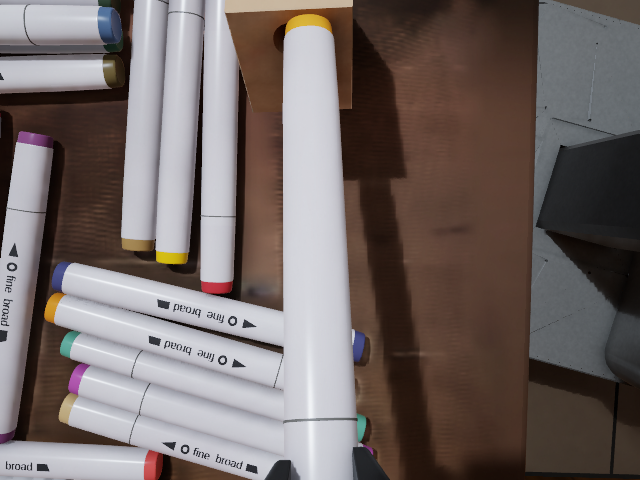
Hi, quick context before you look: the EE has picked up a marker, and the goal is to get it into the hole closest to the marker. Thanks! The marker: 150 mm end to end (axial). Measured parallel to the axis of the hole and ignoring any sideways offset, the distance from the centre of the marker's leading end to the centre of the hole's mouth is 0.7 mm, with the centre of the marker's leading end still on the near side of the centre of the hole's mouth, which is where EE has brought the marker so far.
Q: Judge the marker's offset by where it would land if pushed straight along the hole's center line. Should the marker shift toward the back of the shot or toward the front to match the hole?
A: Toward the back
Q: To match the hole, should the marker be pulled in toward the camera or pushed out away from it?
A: Pushed out
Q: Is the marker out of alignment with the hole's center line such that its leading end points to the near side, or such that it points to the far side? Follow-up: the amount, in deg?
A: 0°
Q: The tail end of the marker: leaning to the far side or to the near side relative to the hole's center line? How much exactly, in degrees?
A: 0°
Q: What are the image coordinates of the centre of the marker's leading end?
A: (308, 28)
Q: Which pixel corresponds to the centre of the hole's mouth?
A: (299, 40)
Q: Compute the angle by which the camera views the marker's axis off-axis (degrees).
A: 44°
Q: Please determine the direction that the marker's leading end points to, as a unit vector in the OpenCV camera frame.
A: [-0.03, -0.92, 0.39]
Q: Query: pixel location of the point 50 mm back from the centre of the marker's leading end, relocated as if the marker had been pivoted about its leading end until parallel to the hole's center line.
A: (308, 168)
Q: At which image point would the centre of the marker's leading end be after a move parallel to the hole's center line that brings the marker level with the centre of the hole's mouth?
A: (308, 27)
